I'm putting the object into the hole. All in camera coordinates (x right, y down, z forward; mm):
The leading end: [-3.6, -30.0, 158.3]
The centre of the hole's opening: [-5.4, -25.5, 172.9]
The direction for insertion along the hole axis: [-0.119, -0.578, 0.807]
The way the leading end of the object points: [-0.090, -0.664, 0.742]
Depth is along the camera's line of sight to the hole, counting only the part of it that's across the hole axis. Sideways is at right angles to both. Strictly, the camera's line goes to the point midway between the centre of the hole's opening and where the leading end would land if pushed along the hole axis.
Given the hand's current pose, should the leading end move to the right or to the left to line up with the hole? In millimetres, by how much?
Left, 2.8 mm

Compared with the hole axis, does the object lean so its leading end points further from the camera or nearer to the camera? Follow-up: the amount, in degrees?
Nearer, 6°

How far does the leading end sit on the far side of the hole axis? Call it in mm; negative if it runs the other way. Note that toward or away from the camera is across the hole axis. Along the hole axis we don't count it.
-11.8

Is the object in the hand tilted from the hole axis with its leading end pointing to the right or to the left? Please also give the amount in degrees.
Right, 3°
